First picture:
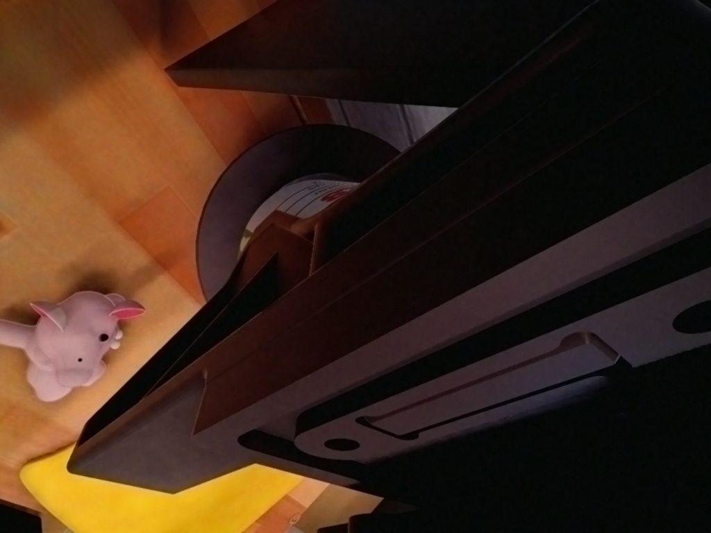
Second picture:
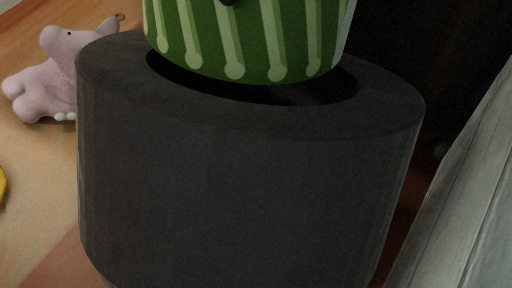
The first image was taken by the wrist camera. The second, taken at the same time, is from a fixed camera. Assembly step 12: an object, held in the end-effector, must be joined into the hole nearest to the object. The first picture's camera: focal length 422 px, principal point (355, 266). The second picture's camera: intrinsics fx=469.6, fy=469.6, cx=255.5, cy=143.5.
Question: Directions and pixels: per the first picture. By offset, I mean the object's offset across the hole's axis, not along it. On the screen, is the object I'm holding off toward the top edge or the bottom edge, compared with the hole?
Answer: bottom
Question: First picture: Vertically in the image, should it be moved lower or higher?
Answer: Higher
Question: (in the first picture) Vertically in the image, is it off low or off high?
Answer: Low
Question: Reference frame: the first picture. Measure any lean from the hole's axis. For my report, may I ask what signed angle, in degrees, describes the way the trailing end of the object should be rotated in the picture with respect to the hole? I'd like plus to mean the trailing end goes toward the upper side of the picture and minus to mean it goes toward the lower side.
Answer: +7°
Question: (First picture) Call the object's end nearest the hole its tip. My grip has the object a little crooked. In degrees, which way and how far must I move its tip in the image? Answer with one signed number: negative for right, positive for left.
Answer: -13°
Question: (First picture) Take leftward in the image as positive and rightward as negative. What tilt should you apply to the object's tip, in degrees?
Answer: -13°
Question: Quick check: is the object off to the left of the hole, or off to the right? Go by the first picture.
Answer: It's off to the left.
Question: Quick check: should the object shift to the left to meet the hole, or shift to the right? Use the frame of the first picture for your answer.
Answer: It should shift to the right.
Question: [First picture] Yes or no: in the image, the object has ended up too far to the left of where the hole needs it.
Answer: Yes
